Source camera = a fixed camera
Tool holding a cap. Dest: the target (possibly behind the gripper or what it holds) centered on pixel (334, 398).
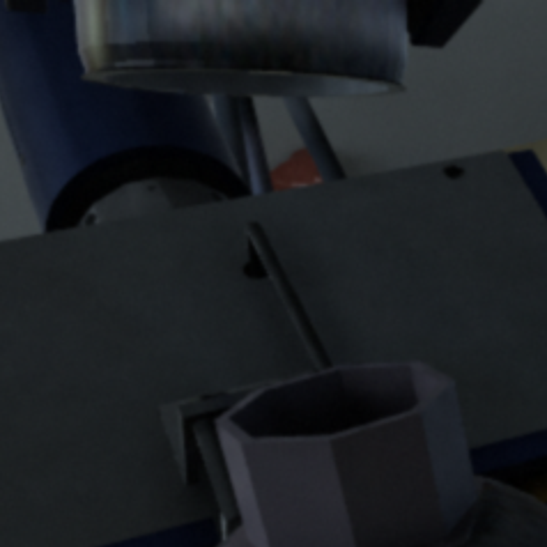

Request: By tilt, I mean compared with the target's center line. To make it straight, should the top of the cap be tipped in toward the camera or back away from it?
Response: It should be tipped 10 degrees in toward the camera.
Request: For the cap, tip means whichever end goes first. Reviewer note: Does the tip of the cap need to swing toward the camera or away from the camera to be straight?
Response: The tip needs to swing 10° away from the camera.
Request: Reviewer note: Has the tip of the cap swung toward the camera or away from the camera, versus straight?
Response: The tip has swung 10° toward the camera.
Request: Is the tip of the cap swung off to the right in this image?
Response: No.
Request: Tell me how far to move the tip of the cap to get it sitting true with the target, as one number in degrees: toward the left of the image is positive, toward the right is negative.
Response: -10°
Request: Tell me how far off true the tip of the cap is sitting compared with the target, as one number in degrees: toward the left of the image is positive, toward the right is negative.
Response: 10°
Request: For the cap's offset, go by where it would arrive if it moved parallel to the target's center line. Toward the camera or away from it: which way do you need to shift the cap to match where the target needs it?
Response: Toward
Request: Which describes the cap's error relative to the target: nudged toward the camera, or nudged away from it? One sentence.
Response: It's nudged away from the camera.
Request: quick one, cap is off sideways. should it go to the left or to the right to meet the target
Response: to the right
